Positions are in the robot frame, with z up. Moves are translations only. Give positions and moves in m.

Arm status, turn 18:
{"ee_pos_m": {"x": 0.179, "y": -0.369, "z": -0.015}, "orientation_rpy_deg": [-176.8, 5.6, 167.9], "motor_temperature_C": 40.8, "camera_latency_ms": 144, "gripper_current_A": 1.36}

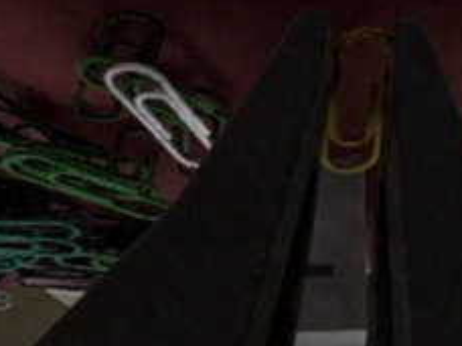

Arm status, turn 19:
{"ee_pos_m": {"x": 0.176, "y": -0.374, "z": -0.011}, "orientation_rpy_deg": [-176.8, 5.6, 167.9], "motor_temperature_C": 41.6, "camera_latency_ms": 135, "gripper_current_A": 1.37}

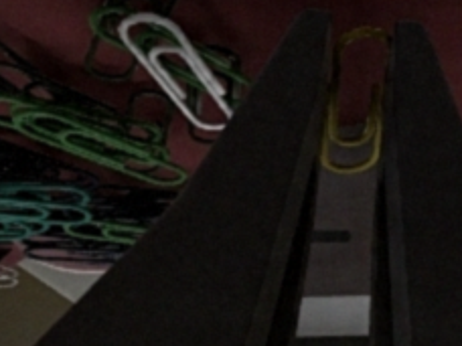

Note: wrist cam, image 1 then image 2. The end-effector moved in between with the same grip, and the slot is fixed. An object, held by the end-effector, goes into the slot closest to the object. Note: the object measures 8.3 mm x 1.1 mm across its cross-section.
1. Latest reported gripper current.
1.37 A
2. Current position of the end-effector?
{"x": 0.176, "y": -0.374, "z": -0.011}
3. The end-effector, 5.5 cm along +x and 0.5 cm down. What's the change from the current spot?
{"x": 0.055, "y": 0.000, "z": -0.005}
